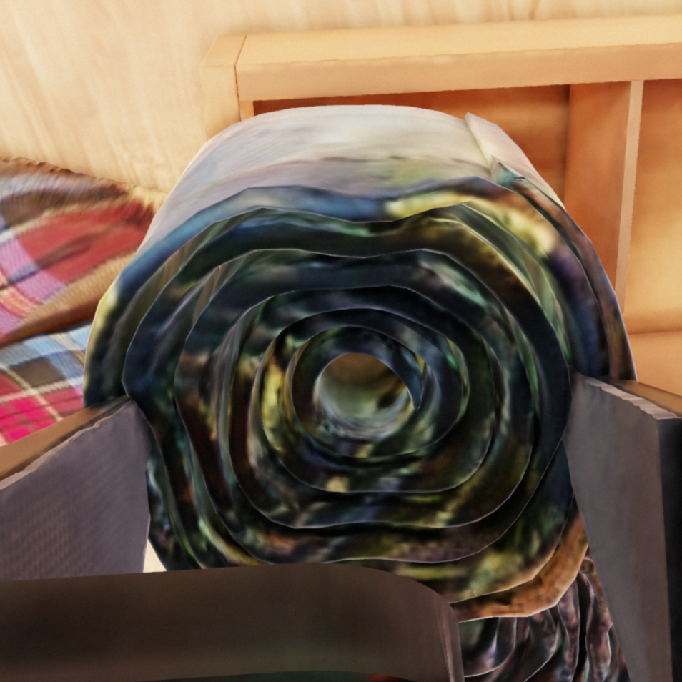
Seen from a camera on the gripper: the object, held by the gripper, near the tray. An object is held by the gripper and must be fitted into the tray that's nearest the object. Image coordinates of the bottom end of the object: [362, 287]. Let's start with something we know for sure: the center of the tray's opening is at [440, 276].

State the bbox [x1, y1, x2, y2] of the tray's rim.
[236, 78, 633, 447]
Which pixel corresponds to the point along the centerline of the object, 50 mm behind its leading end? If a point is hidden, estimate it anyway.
[365, 404]
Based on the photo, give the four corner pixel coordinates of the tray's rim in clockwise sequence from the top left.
[236, 99], [633, 78], [606, 420], [273, 447]
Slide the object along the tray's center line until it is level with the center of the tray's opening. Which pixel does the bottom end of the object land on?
[360, 281]
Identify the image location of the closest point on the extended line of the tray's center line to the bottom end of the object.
[442, 282]
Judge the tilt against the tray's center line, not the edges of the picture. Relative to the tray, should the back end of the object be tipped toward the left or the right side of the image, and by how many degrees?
Toward the right side, 3 degrees
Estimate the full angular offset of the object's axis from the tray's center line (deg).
3 degrees
